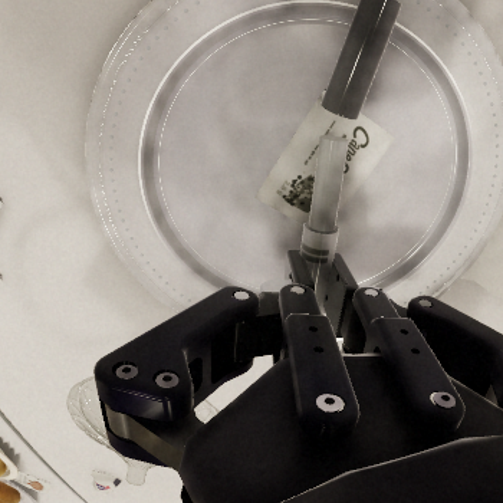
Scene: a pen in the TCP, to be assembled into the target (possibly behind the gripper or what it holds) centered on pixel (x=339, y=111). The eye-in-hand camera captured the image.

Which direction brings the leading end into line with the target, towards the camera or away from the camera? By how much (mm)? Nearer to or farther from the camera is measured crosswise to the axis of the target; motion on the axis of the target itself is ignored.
Hard to tell from this view: probably between 4 mm towards and 8 mm away. A closer look or another angle would help.
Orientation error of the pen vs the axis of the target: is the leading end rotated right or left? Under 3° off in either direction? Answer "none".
Left
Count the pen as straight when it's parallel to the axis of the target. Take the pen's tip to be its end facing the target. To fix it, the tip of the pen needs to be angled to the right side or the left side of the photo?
It needs to be angled to the right side.
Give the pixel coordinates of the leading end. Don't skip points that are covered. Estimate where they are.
(334, 138)
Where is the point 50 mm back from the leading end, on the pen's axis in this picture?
(316, 257)
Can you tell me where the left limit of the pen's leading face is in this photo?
(319, 136)
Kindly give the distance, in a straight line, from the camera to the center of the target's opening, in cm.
14.6 cm
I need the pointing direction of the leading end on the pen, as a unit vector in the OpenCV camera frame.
[0.06, -0.88, -0.48]
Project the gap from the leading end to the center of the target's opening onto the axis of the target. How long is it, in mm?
10 mm
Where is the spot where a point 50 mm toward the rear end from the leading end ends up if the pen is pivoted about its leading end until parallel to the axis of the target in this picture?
(290, 243)
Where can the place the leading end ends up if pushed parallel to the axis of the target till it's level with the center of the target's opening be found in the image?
(343, 114)
